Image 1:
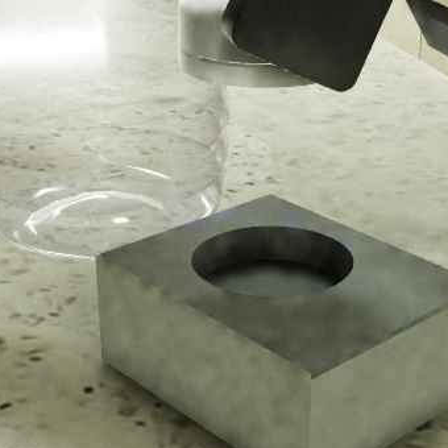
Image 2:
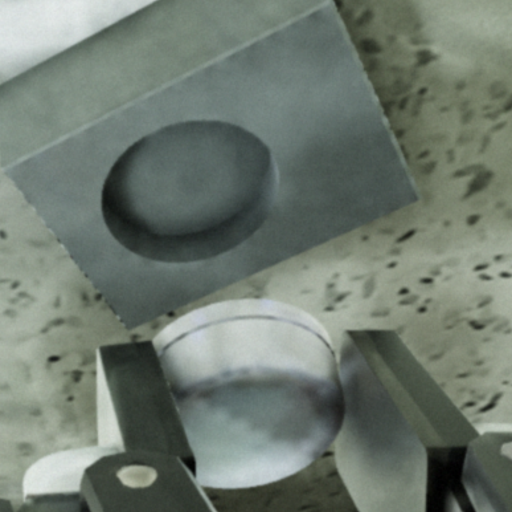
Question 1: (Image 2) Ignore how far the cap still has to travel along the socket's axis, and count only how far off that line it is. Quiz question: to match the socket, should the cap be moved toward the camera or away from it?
Toward it

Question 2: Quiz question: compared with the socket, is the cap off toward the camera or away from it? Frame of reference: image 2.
Away from it
